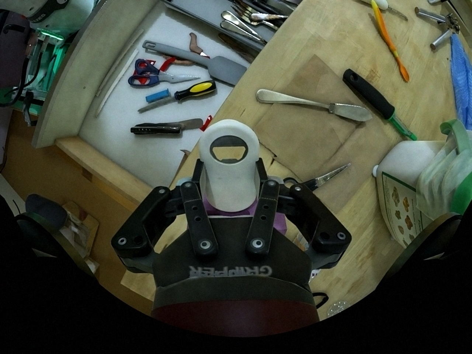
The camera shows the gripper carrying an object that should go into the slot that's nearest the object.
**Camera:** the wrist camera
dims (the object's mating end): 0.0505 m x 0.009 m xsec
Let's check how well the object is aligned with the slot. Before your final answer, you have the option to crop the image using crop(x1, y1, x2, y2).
crop(130, 80, 280, 230)
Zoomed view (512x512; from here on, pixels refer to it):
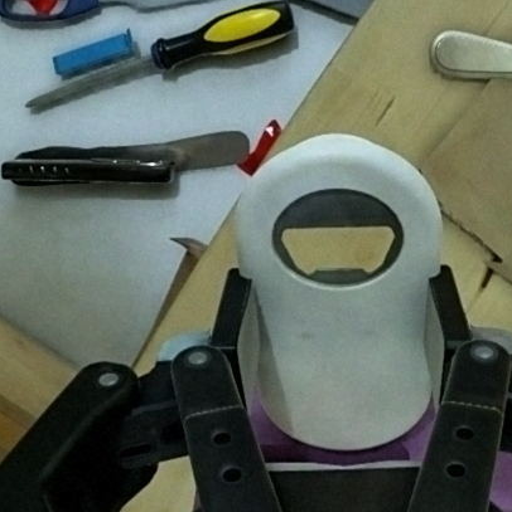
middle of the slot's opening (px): (325, 459)
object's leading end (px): (347, 444)
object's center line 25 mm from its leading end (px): (344, 390)
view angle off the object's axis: 39 deg
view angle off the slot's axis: 33 deg
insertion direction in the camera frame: [0.01, 0.69, 0.73]
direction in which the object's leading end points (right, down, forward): [0.02, 0.74, 0.67]
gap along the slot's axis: 0.4 mm
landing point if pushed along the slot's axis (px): (347, 445)
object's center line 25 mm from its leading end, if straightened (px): (344, 396)

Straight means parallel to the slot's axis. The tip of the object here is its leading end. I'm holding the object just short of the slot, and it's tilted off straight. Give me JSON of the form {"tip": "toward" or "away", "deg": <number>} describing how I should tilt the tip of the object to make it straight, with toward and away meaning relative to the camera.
{"tip": "away", "deg": 5}

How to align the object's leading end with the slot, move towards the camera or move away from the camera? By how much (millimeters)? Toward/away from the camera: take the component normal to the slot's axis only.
4.7 mm towards

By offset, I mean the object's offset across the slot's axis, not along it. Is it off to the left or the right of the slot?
right

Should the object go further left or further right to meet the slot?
left

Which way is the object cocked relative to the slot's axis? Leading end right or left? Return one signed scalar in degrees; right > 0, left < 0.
0
